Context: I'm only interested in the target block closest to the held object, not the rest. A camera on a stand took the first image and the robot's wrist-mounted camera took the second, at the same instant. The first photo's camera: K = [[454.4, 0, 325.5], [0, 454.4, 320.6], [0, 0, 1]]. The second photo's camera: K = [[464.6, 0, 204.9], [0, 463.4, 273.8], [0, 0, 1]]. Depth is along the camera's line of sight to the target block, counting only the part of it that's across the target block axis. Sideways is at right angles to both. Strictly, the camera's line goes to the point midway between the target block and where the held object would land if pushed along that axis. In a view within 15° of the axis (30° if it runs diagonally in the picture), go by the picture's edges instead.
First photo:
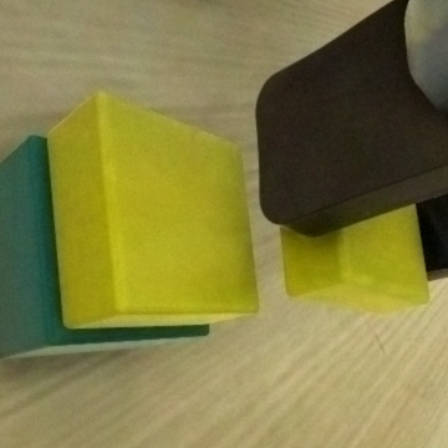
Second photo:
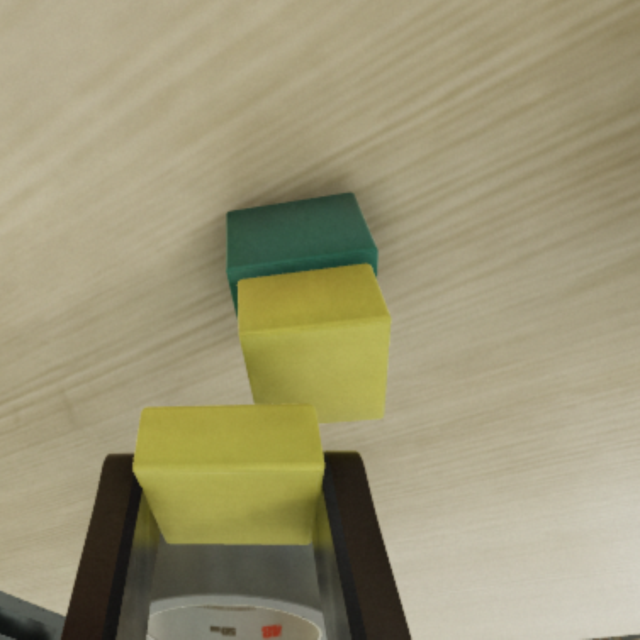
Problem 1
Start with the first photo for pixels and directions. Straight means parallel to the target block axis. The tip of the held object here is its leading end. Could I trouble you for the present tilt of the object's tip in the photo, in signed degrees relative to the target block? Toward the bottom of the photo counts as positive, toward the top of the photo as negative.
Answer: +2.7°

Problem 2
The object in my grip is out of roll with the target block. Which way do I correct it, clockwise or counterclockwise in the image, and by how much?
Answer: Counterclockwise, by 5.9°.

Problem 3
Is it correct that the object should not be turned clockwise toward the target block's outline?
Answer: Yes

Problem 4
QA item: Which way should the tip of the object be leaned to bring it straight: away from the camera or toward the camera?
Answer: The tip should be leaned 1.8° away from the camera.

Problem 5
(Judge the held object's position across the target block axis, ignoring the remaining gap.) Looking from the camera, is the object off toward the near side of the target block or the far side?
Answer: Far side

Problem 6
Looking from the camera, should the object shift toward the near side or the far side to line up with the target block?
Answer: Near side

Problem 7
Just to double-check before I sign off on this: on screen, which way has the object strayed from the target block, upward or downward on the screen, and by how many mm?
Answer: Downward, 8.5 mm
